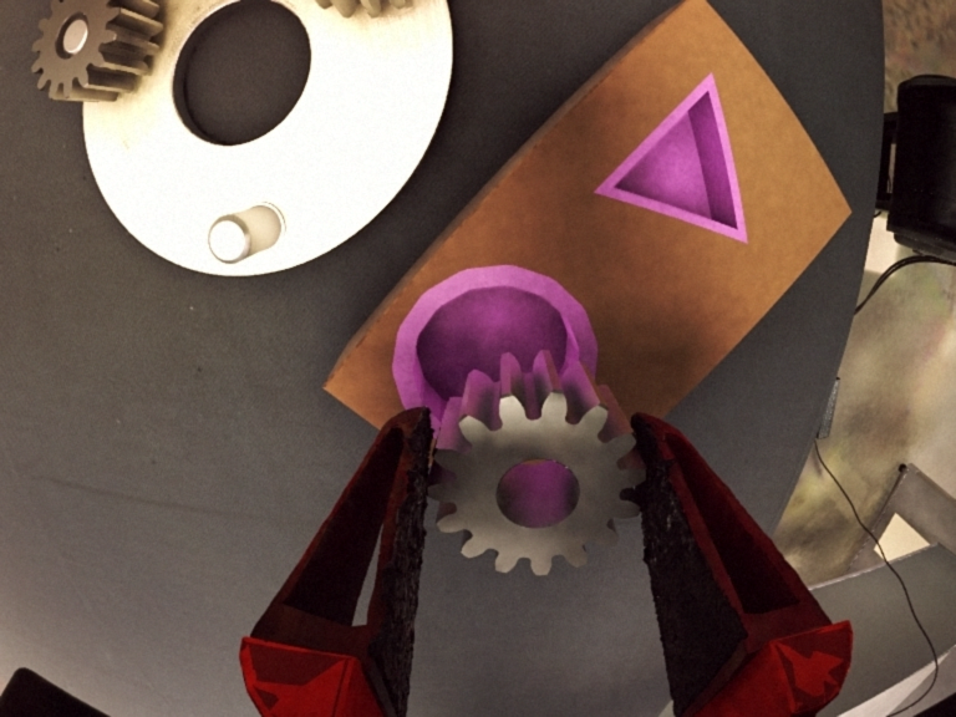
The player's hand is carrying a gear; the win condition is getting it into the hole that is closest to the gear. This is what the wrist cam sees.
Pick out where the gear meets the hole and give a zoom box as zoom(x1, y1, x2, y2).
zoom(350, 220, 760, 630)
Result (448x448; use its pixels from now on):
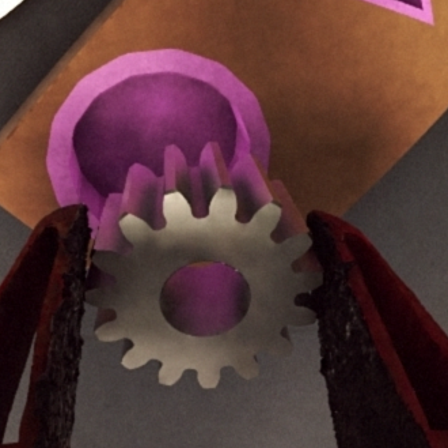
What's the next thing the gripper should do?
Swing the gear's rear end 4.0° right and 6.7° farther from the camera, pivoting on its leading end. Shift the gear 4.5 mm left and 8.1 mm closer to the camera. Then guide it straight in.
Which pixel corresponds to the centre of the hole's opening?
(160, 161)
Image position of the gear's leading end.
(198, 235)
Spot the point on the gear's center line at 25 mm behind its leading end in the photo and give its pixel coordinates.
(205, 299)
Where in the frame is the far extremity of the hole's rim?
(179, 237)
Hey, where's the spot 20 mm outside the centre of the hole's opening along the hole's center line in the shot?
(167, 198)
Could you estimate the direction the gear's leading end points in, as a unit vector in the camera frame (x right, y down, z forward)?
[0.05, -0.29, 0.96]
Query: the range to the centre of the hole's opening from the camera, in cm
12.9 cm
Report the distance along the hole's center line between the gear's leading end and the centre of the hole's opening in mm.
24.4 mm
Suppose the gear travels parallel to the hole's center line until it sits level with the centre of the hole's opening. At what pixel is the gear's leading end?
(184, 185)
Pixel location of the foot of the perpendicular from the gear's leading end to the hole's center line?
(169, 208)
